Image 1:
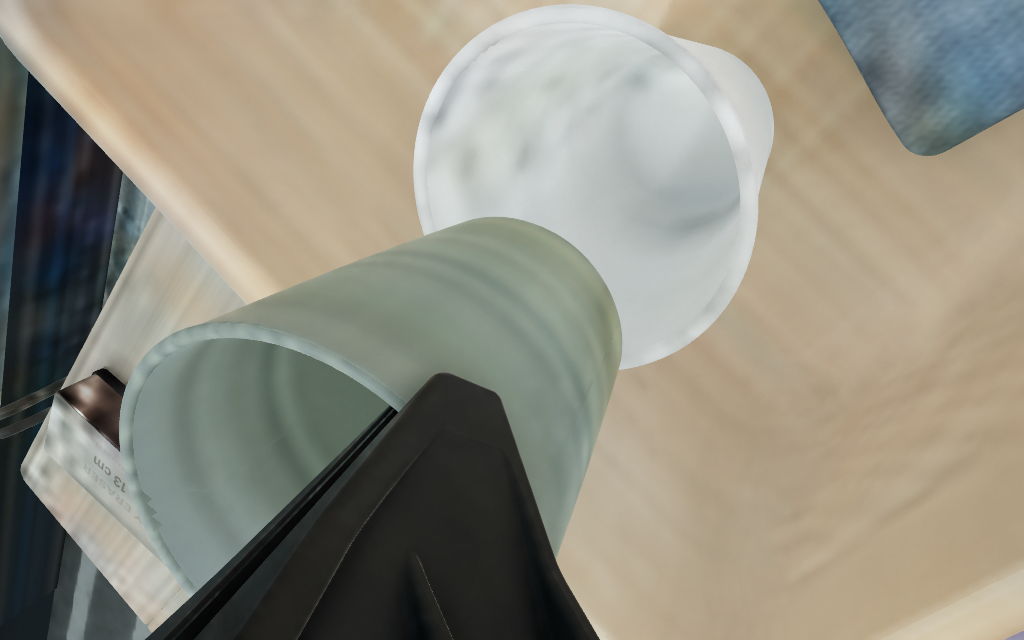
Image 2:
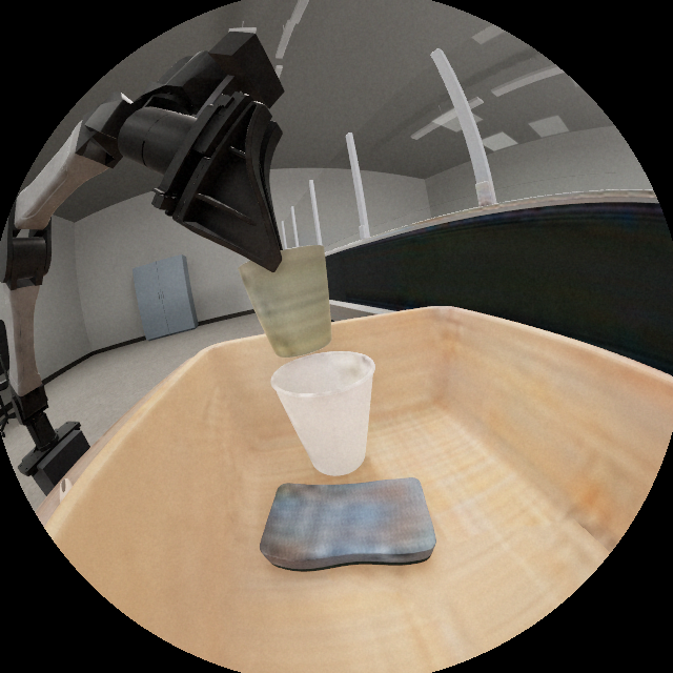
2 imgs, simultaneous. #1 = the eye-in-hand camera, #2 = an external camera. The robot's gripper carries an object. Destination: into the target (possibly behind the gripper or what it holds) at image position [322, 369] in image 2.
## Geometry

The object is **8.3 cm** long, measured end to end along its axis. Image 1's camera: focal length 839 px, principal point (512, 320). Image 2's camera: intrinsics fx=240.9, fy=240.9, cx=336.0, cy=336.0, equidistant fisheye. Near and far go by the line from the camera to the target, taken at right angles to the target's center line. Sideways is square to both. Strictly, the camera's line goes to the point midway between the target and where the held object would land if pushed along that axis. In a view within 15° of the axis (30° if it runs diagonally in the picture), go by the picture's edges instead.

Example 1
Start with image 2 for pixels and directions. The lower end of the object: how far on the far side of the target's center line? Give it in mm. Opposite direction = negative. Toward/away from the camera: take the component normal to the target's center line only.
23.6
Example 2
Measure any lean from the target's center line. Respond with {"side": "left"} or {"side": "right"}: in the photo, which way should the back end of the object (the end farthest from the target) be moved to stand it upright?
{"side": "right"}
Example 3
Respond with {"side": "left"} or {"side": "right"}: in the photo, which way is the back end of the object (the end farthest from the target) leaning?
{"side": "left"}
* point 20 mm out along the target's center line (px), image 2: (318, 346)
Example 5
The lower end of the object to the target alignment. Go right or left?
right
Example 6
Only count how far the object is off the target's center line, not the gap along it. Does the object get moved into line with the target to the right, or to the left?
right
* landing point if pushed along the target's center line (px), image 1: (543, 300)
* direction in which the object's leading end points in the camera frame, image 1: [0.42, -0.43, 0.80]
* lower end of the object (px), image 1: (517, 320)
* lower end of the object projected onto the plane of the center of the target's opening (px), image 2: (306, 361)
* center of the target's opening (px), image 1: (566, 202)
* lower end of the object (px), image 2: (304, 347)
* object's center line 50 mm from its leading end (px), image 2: (289, 293)
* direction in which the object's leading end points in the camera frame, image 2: [0.22, 0.94, 0.25]
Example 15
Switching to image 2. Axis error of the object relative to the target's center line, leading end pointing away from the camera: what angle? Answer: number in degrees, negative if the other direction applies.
-1
